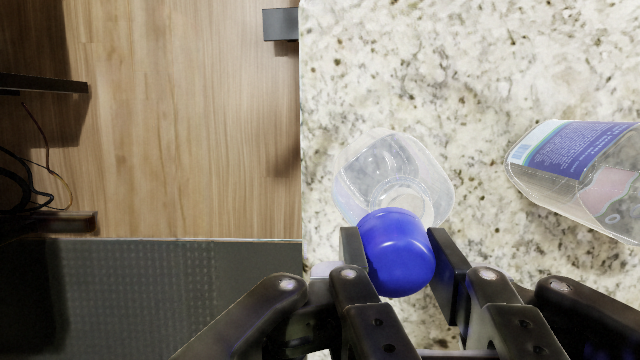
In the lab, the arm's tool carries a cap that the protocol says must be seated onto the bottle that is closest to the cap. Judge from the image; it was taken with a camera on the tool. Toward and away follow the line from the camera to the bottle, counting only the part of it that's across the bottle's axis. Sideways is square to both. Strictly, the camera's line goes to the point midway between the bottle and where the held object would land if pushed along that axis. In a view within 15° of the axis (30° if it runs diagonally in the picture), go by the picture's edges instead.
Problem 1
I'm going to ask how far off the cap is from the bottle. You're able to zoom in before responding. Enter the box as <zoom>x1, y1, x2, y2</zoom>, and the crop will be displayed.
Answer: <zoom>330, 130, 480, 280</zoom>
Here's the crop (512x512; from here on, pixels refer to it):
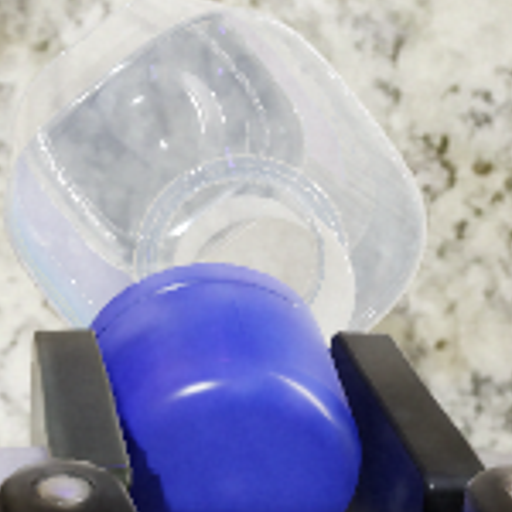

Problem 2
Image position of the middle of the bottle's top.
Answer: x=263, y=293

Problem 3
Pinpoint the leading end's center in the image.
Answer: x=199, y=365

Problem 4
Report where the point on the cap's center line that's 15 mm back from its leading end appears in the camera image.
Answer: x=219, y=445

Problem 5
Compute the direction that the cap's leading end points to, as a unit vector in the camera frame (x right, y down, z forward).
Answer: [-0.01, -0.48, 0.87]

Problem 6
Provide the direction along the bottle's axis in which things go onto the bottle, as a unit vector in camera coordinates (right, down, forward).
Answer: [0.05, -0.16, 0.99]

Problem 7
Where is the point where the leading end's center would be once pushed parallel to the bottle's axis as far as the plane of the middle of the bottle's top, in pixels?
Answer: x=181, y=318

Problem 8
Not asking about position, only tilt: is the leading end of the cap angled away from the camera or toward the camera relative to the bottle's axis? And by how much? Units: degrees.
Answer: 19 deg toward

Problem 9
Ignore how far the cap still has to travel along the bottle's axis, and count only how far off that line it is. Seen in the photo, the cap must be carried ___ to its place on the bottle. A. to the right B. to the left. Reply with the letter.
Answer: A

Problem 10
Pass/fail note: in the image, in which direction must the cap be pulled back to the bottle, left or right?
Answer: Right
